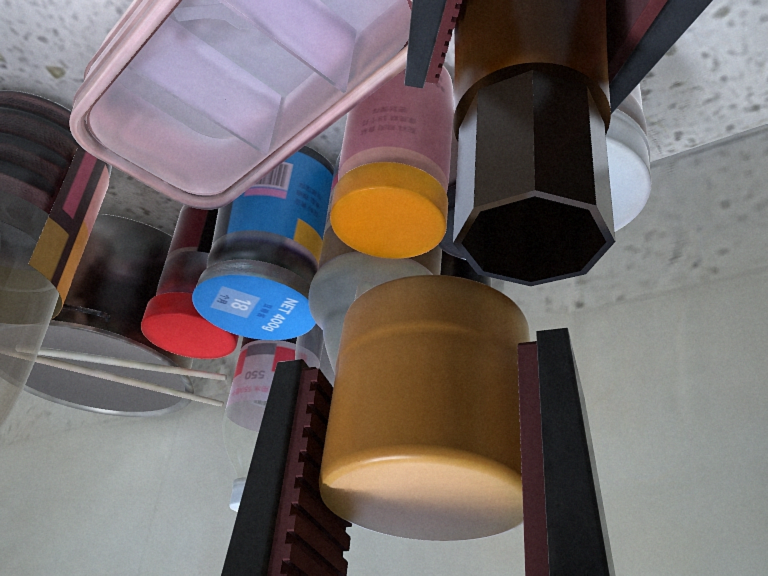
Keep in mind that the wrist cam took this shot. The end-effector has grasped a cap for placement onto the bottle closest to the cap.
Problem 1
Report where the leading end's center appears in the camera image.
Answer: (435, 331)
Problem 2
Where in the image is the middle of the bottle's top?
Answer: (532, 243)
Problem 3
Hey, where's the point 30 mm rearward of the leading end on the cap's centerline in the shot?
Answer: (427, 491)
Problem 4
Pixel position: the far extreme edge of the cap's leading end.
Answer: (438, 379)
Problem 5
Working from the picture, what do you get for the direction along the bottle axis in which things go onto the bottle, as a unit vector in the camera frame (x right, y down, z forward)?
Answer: [0.09, -0.84, 0.53]
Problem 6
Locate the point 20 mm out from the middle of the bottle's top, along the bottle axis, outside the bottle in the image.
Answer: (534, 341)
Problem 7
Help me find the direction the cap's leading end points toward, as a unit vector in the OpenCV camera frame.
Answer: [0.08, -0.79, 0.61]
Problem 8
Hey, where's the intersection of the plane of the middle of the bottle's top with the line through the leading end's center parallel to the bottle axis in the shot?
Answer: (439, 262)
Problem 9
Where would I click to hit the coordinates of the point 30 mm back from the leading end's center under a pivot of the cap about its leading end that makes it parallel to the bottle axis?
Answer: (424, 497)
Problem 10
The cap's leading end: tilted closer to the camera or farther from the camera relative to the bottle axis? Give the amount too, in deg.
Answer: farther, 5.4°
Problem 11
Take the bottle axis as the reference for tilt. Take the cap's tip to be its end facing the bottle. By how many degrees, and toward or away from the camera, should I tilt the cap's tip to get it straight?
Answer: 5.4 degrees, toward the camera.
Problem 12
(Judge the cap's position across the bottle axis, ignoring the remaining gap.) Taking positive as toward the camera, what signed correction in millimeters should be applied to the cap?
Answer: +6.7 mm
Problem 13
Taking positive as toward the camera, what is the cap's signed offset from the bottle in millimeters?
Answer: -6.7 mm
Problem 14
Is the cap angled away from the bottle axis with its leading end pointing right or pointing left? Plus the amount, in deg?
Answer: left, 1.3°
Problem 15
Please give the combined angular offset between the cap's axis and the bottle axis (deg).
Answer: 5.5°
